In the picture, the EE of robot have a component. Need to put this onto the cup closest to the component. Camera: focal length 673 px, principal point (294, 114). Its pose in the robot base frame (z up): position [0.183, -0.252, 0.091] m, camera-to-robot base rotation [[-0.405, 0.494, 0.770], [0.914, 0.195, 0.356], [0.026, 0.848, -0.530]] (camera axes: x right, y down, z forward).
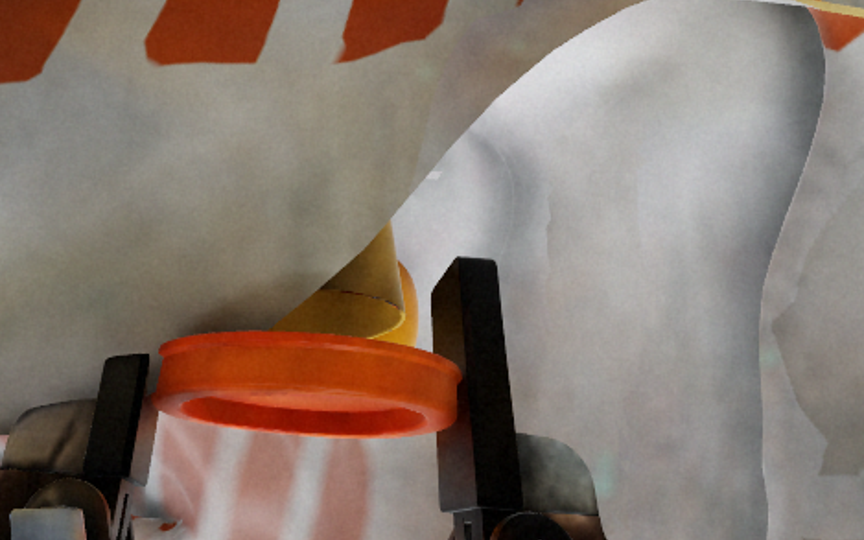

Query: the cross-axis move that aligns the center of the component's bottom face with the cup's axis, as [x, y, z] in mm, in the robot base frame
[17.0, 5.4, 0.0]
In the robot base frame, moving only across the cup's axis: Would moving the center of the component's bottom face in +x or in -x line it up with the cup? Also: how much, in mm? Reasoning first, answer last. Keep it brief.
Move right ≈ -2.1 mm, along [-0.42, 0.91, 0.00]
Move away from the camera ≈ 17.7 mm, along [0.91, 0.42, 0.00]
x: -2.1 × -0.42 + 17.7 × 0.91 = 17.0 mm
=> +x, 17.0 mm
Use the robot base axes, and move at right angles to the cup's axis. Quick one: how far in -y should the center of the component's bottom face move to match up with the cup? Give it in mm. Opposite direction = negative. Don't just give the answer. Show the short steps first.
Move right ≈ -2.1 mm, along [-0.42, 0.91, 0.00]
Move away from the camera ≈ 17.7 mm, along [0.91, 0.42, 0.00]
y: -2.1 × 0.91 + 17.7 × 0.42 = 5.5 mm
=> -5.5
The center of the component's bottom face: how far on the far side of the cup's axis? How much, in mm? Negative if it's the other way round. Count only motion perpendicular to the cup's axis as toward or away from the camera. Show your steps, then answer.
Leading end at (305, 368), cup at (292, 323)
Gap along the axis ≈ 12.3 mm
Pushed straight on, it lands at (302, 296)
Its miss has a component of 26.0 px toward the camera
Scale that way ≈ 1.47 px/mm
Offset = 26.0 / 1.47 = 17.7 mm
=> -17.7
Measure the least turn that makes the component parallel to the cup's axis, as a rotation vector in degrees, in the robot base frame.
[-3, -1, 0]
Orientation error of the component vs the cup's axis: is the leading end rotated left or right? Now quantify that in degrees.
right, 4 deg
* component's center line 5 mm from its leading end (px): (304, 399)
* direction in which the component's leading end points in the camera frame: [0.04, -0.85, 0.53]
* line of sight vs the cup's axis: 75 deg
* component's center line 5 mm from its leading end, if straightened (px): (306, 399)
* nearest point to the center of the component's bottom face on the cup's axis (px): (294, 387)
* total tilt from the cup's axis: 4 deg
